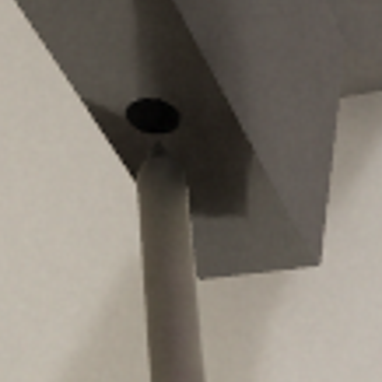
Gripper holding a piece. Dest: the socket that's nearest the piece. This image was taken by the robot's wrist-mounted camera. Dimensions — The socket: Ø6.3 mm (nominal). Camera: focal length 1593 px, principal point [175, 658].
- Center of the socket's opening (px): [153, 116]
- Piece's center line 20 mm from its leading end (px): [166, 255]
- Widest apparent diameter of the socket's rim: 56 px
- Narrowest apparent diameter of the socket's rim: 35 px
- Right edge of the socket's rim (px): [180, 121]
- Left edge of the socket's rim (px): [125, 111]
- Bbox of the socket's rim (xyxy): [125, 98, 180, 134]
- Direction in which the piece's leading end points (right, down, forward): [-0.05, -0.81, 0.59]
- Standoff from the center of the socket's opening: 1 mm
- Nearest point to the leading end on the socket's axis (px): [152, 121]
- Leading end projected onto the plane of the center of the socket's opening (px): [158, 135]
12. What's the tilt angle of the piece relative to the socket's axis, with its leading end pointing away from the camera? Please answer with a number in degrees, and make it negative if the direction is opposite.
18.5
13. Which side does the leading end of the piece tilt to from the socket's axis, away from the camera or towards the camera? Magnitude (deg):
18.5° away
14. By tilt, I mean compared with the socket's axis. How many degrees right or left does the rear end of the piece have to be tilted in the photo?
8.0° left.
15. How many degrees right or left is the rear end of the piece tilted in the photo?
8.0° right.
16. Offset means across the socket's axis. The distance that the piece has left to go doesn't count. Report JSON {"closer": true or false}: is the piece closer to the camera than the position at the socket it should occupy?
{"closer": false}
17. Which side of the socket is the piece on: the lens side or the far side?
the far side
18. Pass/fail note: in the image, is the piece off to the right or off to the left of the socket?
Off to the right
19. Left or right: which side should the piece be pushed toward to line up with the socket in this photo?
left
